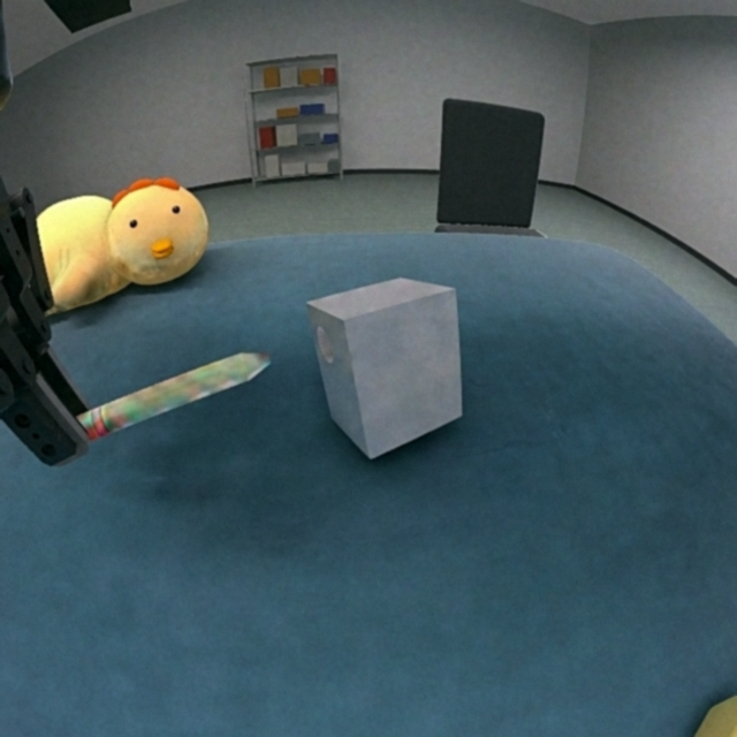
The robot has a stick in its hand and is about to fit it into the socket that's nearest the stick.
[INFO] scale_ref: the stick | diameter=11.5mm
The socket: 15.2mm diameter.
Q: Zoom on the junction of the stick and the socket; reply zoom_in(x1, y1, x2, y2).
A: zoom_in(140, 270, 340, 470)
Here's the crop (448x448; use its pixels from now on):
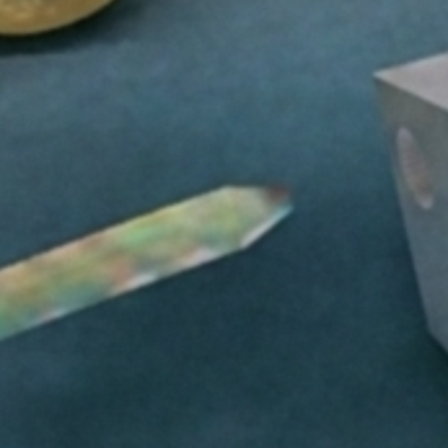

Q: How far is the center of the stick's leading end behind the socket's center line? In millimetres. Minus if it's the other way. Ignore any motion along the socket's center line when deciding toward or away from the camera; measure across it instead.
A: +10.9

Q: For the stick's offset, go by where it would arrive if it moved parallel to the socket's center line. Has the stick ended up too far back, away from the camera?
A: Yes

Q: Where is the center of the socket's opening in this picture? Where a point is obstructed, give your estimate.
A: (414, 168)

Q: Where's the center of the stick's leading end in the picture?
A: (290, 197)

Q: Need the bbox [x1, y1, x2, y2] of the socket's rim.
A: [397, 127, 432, 209]

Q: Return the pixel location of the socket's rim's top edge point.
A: (401, 127)

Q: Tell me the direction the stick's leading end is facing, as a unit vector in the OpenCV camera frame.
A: [0.87, -0.33, 0.36]

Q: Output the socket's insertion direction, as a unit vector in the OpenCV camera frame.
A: [0.87, -0.31, 0.37]

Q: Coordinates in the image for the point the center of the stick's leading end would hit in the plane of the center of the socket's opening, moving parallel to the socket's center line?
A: (395, 163)
